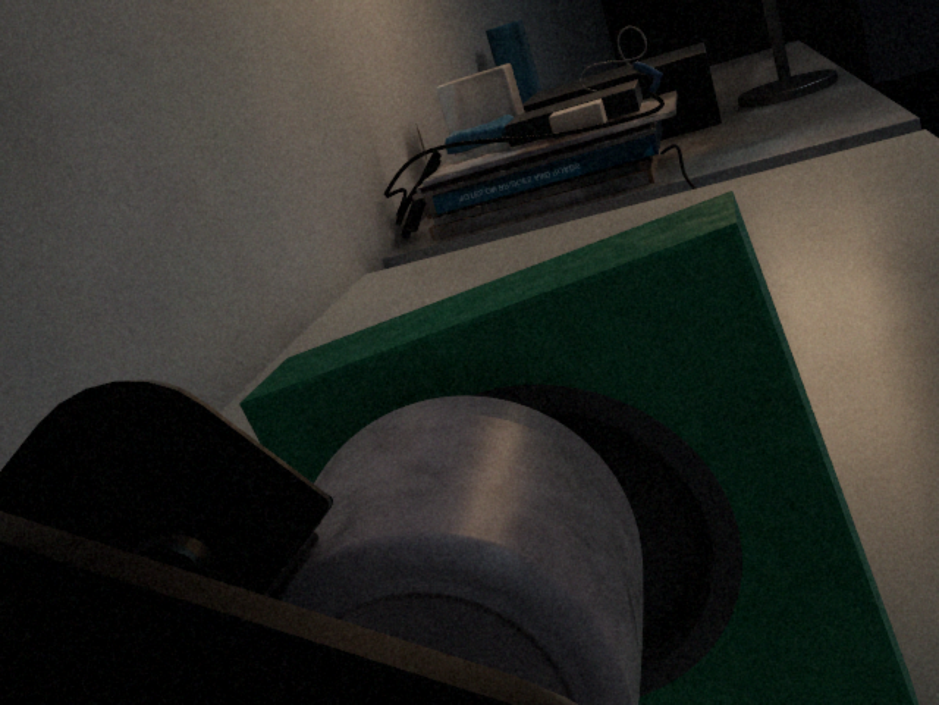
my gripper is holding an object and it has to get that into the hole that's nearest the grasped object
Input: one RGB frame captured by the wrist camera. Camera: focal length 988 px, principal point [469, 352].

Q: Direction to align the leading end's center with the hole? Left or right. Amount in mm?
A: 17.1 mm right

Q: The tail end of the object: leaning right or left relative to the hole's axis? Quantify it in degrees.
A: 4 degrees right

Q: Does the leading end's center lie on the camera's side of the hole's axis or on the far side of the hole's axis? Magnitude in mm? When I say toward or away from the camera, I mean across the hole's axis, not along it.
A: 8.9 mm to the camera's side

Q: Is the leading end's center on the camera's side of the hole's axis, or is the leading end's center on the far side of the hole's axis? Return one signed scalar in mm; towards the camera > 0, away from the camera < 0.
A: 8.9

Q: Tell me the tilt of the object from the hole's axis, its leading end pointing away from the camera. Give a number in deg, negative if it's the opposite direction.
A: 19
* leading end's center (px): [466, 567]
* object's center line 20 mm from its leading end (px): [459, 597]
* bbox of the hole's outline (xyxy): [393, 411, 713, 687]
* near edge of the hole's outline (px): [595, 418]
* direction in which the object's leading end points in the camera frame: [0.06, -0.07, 1.00]
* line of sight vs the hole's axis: 34 degrees
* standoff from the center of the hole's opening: 27.8 mm
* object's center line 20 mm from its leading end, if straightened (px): [444, 623]
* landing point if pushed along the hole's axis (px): [491, 504]
